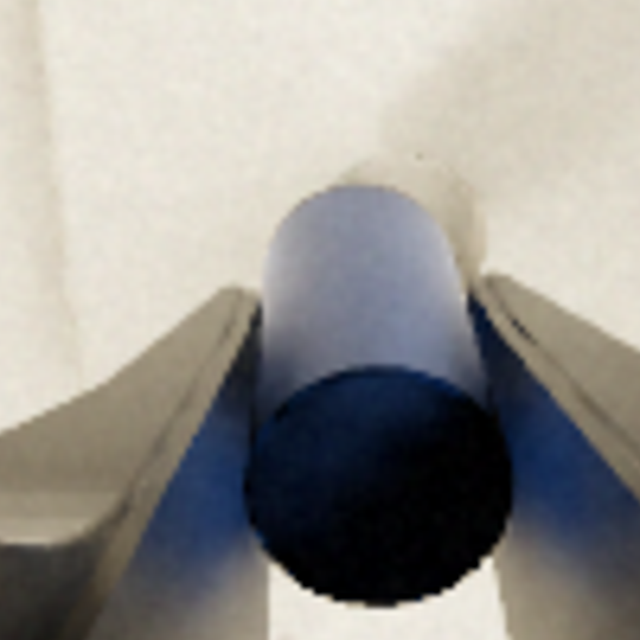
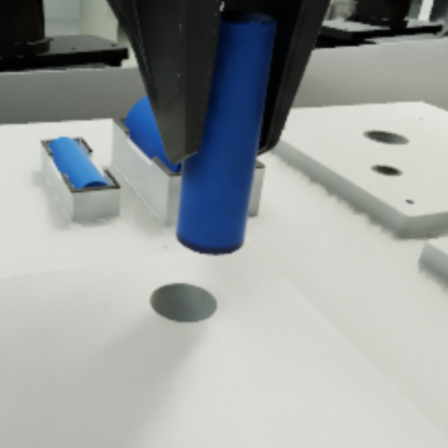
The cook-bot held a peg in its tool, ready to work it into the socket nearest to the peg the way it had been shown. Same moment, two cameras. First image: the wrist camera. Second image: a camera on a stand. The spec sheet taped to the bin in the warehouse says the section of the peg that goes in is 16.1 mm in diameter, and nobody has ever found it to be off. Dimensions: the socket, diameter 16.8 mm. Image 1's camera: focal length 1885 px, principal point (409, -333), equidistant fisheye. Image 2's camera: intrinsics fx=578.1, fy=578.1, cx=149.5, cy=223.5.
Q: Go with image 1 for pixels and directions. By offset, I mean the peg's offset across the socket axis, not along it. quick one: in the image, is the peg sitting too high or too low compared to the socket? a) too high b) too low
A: a
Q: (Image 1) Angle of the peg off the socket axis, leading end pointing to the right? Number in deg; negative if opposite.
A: 0
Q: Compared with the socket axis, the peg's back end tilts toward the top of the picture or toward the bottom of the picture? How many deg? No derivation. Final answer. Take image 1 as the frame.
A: 0°
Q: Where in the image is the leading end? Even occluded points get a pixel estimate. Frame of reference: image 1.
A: (359, 271)
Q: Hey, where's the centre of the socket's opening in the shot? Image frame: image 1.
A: (398, 241)
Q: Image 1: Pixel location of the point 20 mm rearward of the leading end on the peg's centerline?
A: (364, 342)
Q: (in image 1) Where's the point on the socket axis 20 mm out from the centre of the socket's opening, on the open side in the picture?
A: (408, 299)
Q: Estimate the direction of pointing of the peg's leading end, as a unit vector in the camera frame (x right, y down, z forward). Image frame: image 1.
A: [-0.05, 0.05, 1.00]
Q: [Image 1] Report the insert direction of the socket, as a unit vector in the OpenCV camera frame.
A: [-0.05, 0.05, 1.00]
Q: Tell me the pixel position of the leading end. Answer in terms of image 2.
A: (209, 239)
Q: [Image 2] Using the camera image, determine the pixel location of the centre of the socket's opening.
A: (183, 301)
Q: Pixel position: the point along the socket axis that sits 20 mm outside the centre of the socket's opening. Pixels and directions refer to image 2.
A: (190, 231)
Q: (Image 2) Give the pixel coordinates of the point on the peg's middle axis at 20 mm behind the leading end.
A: (219, 159)
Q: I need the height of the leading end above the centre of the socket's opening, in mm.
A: 19
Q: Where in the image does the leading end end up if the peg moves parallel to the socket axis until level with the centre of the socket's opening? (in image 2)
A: (201, 304)
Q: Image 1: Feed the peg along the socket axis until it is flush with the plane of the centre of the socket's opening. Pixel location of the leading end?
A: (354, 219)
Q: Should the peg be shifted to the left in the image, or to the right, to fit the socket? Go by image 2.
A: It should be shifted to the left.
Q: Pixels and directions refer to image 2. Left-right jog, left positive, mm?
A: 5 mm
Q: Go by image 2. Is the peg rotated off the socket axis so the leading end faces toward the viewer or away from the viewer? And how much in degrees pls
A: 0°
